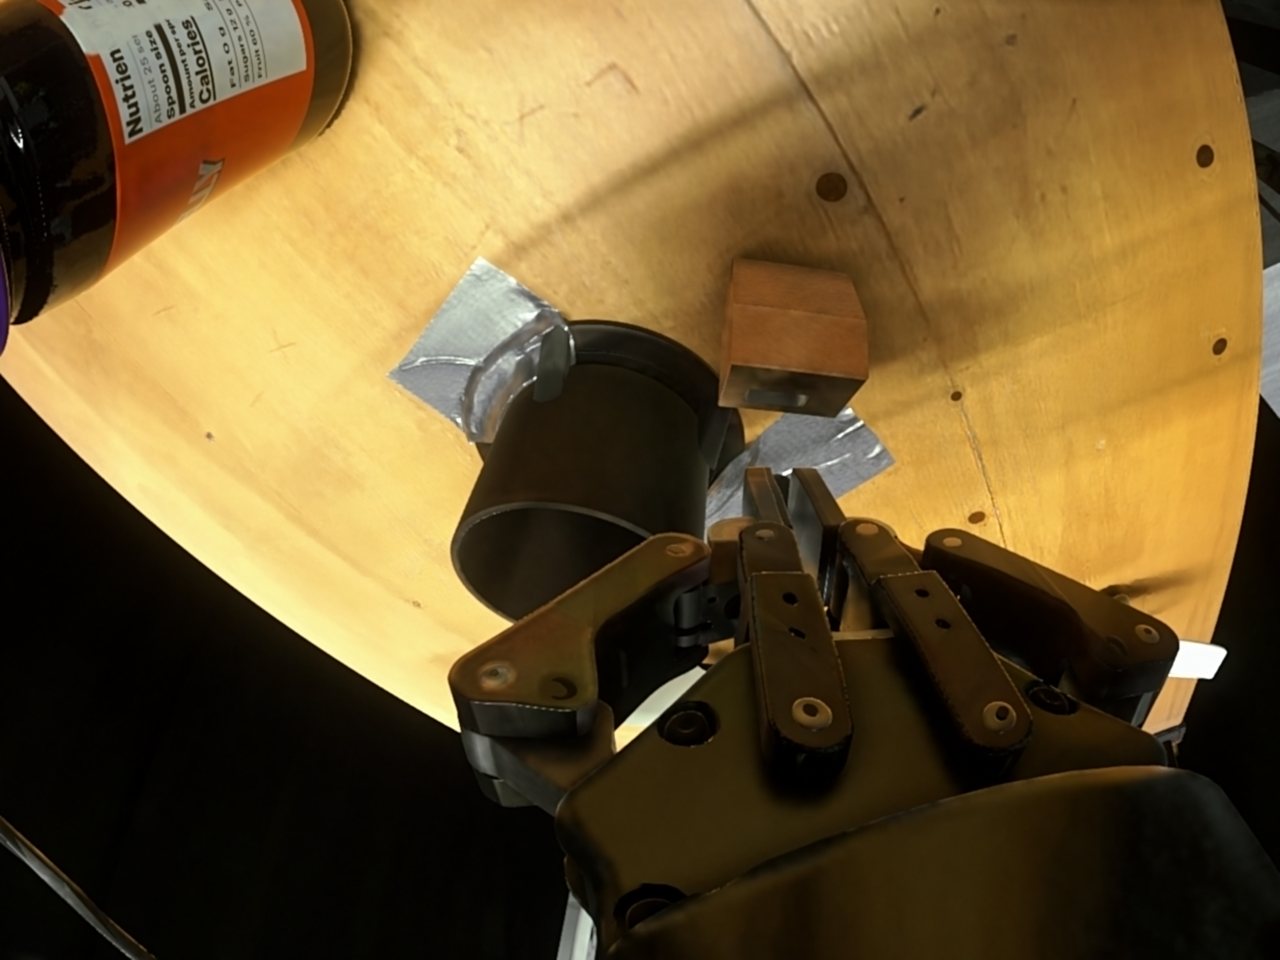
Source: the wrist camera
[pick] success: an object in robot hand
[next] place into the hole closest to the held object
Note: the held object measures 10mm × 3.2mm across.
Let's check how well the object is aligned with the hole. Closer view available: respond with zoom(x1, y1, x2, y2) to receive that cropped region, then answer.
zoom(700, 350, 860, 510)
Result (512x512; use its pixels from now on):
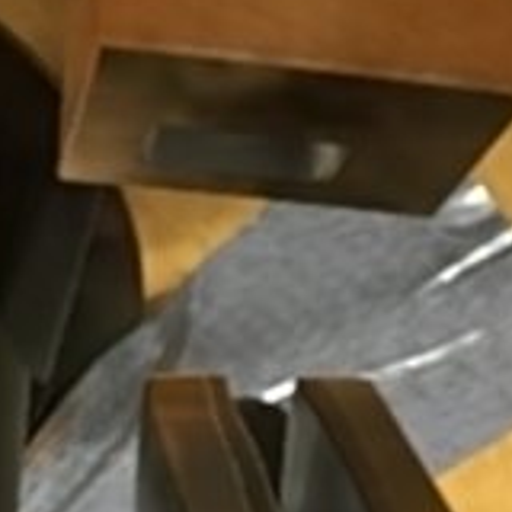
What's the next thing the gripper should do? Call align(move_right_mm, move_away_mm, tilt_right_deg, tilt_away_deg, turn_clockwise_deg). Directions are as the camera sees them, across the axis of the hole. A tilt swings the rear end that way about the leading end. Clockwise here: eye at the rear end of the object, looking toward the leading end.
align(-0.9, -11.6, -5, 1, 12)
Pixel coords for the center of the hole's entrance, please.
[241, 155]
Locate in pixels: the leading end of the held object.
[242, 400]
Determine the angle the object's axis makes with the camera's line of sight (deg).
74
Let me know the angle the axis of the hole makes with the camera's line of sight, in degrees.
68
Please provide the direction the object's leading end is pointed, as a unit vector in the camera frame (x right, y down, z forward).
[0.01, -0.96, 0.27]
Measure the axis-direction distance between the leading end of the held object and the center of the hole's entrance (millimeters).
19.2
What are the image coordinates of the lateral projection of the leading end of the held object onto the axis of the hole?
[233, 365]
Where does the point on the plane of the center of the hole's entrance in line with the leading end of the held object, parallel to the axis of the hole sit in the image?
[249, 201]
